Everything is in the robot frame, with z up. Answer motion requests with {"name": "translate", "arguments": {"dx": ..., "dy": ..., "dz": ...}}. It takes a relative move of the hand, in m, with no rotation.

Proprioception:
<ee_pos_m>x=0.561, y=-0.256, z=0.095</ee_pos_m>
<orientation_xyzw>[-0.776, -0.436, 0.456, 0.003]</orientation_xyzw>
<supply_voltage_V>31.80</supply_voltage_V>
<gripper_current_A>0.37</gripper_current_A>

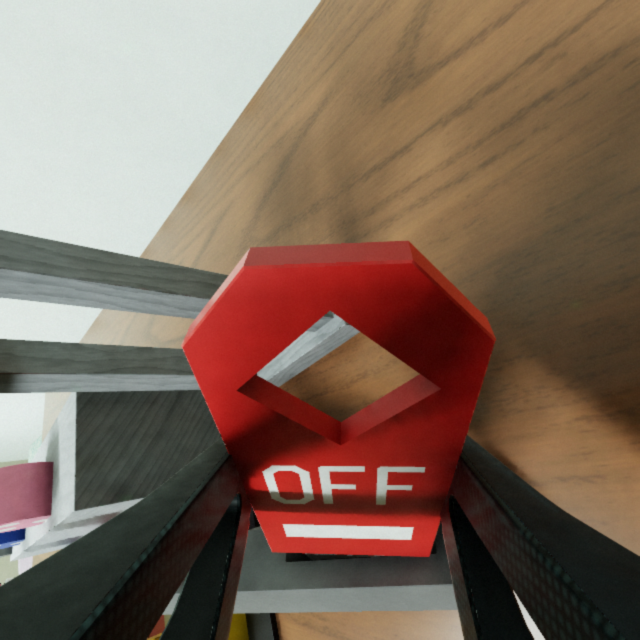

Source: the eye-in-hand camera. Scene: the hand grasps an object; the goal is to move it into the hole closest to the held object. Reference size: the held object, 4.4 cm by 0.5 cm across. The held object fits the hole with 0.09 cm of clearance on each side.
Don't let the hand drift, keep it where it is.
{"name": "translate", "arguments": {"dx": 0.000, "dy": 0.000, "dz": 0.000}}
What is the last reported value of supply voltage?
31.80 V
